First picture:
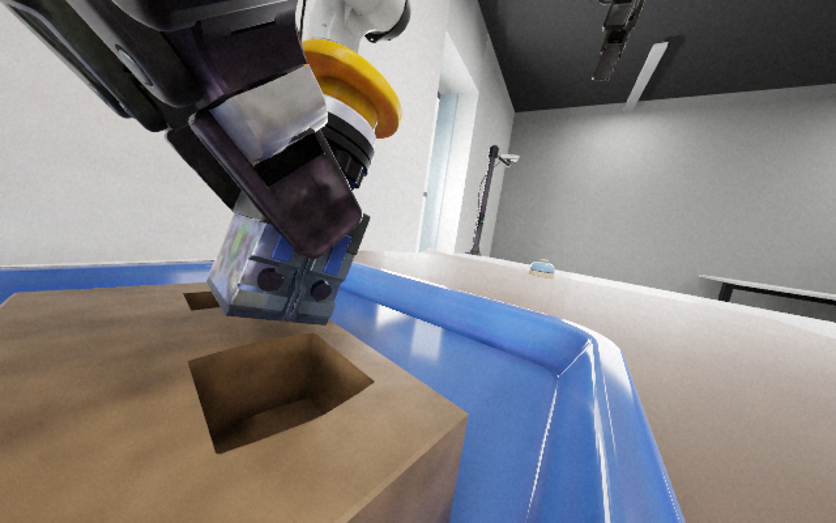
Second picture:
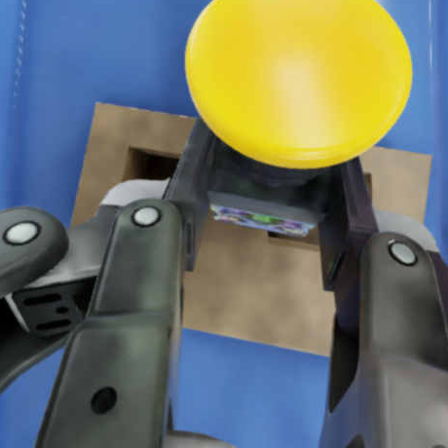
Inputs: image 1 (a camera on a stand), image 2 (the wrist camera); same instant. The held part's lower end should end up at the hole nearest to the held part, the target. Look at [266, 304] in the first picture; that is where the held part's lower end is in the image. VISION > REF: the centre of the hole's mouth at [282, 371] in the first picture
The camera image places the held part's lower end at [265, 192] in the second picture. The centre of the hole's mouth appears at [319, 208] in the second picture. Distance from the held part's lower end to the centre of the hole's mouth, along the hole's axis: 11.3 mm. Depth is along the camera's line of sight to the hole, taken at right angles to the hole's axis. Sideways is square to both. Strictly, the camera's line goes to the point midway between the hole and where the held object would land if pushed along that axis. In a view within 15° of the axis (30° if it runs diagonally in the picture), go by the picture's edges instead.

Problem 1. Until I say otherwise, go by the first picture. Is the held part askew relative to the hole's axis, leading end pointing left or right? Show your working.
Leading end at [266, 304]
50 mm back along its center line: [323, 163]
If it were straight, that would be at [275, 142]
The difference has a component of 49.7 px right
At about 3.57 px/mm, that's 49.7 / 3.57 = 13.9 mm
Its tail end leans asin(13.9 / 50) = 16° that way, so its leading end points left
Answer: Left

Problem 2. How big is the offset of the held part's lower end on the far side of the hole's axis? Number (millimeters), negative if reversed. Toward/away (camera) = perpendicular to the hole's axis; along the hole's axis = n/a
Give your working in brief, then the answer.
Leading end at [266, 304], hole at [282, 371]
Gap along the axis ≈ 11.3 mm
Pushed straight in, it lands at [264, 337]
Its miss has a component of 36.0 px away from the camera
Scale that way ≈ 1.67 px/mm
Offset = 36.0 / 1.67 = 21.6 mm
Answer: 21.6

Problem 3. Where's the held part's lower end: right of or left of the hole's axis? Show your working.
Leading end at [266, 304], hole at [282, 371]
Gap along the axis ≈ 11.3 mm
Pushed straight in, it lands at [264, 337]
Its miss has a component of 20.6 px left
Scale that way ≈ 3.9 px/mm
Offset = 20.6 / 3.9 = 5.3 mm
Answer: Left

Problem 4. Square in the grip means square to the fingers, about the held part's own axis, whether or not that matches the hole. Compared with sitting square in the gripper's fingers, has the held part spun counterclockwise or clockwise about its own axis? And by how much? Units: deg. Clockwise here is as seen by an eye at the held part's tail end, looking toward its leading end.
Clockwise, 3°

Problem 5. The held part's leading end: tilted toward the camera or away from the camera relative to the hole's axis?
Toward

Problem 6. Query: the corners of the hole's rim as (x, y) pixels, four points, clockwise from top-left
[186, 356], [311, 330], [381, 386], [219, 465]

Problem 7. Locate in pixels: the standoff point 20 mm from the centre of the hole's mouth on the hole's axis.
[287, 299]

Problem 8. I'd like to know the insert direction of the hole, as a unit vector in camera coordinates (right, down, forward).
[-0.14, 0.98, 0.13]

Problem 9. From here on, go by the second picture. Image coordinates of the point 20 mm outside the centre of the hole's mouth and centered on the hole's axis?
[328, 209]

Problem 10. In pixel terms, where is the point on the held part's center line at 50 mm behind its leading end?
[280, 128]

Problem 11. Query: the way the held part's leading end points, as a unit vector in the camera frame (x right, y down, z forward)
[-0.03, 0.36, 0.93]

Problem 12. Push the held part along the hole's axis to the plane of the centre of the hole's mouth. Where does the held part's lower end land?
[265, 193]
